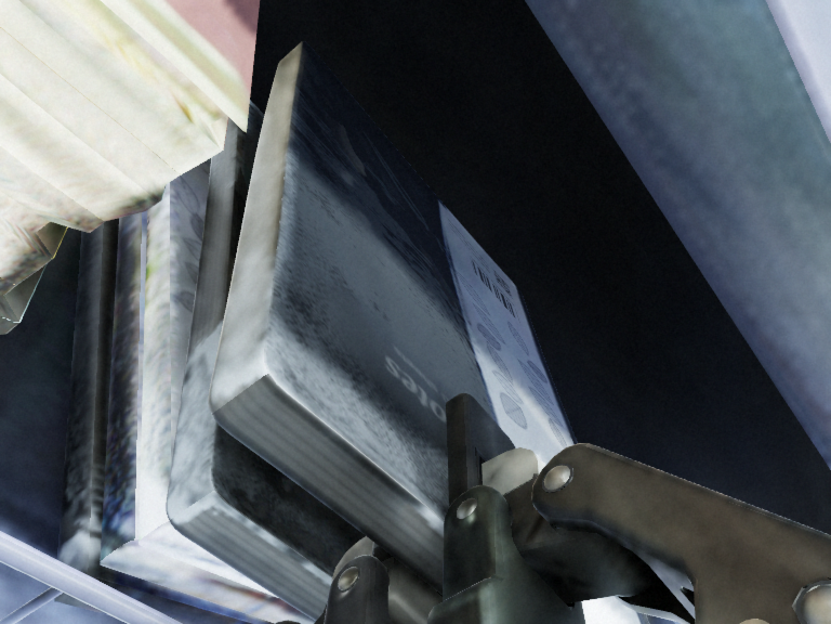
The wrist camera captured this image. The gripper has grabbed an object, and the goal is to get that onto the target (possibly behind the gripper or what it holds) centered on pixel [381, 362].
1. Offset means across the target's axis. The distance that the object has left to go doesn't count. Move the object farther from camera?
Yes

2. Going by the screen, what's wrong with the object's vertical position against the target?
It's low
